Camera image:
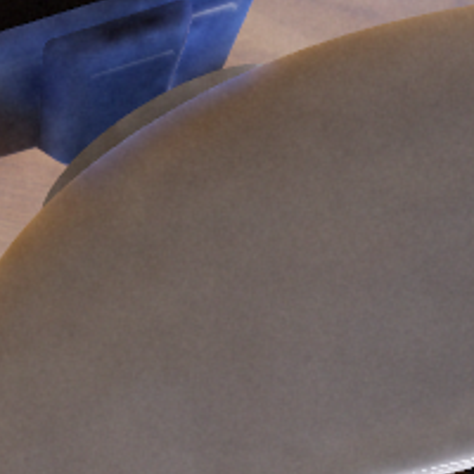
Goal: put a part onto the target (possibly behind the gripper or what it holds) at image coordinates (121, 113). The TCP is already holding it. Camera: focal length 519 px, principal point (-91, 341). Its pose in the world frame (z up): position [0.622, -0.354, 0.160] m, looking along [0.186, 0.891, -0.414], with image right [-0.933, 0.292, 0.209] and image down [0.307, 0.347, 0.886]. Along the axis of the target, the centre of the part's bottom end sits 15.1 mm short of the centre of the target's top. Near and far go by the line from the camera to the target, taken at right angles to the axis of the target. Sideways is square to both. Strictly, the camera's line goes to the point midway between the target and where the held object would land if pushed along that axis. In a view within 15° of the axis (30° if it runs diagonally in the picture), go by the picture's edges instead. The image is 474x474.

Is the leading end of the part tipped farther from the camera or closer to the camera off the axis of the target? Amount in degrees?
closer, 7°
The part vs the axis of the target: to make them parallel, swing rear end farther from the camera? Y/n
no
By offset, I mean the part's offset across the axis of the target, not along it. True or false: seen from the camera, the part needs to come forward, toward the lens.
True
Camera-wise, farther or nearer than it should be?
Farther
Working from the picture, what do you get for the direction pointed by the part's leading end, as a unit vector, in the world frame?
[0.07, -0.10, -0.99]
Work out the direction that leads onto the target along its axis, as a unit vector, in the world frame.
[0.00, 0.00, -1.00]
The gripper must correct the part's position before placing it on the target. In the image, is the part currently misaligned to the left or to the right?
To the right
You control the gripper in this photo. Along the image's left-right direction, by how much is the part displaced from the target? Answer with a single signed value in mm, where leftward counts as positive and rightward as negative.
-1 mm
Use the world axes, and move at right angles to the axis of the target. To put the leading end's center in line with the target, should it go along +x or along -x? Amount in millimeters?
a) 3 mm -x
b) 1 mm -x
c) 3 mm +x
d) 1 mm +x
c
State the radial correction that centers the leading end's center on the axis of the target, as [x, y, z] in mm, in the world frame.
[2.5, -4.4, 0.0]
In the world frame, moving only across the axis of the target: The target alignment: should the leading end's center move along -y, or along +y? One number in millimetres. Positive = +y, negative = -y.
-4
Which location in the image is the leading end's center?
(156, 170)
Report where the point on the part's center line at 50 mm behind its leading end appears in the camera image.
(274, 372)
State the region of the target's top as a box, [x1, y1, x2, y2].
[68, 40, 188, 170]
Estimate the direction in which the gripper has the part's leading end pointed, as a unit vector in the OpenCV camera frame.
[-0.30, -0.89, 0.33]
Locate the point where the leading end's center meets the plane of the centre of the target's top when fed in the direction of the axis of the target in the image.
(130, 122)
